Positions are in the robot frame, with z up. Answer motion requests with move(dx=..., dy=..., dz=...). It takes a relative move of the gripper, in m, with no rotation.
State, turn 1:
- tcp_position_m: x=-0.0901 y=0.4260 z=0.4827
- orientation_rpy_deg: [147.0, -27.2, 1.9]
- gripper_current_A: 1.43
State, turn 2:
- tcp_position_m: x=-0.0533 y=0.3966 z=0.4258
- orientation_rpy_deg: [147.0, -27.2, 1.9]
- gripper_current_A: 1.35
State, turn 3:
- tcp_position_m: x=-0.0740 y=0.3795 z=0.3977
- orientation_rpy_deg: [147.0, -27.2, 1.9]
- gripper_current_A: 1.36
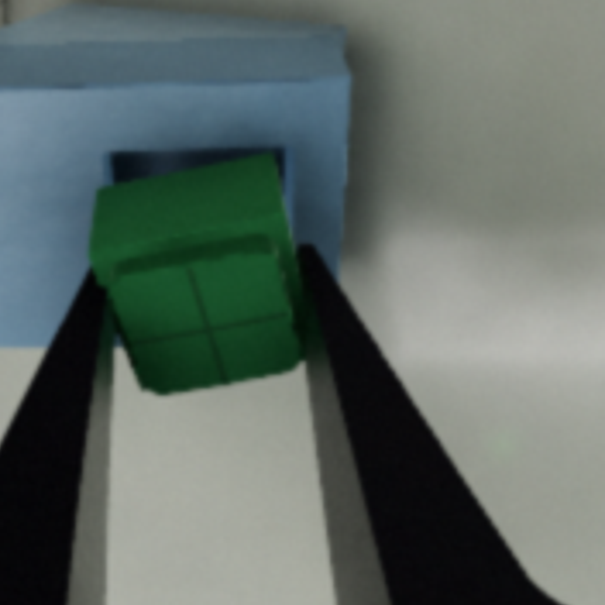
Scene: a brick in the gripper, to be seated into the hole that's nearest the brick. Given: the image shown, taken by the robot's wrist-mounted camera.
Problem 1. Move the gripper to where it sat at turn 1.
move(dx=-0.0161, dy=0.0465, dz=0.0850)
